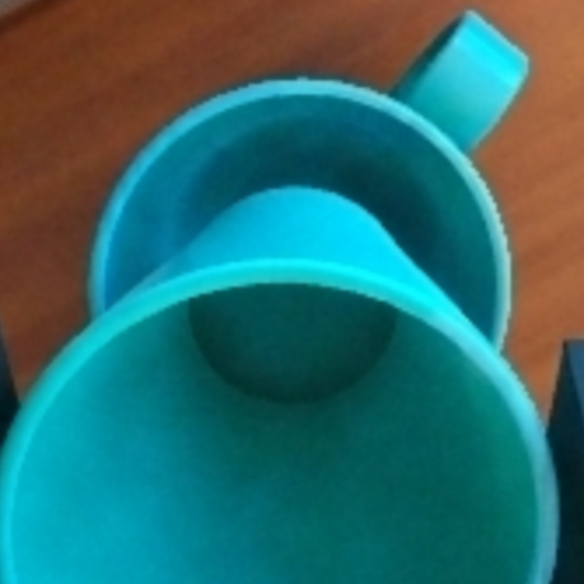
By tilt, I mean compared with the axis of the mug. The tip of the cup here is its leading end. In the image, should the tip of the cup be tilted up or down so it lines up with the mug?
down
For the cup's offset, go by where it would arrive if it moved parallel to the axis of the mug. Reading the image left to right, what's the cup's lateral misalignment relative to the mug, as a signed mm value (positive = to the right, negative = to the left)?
-1.0 mm
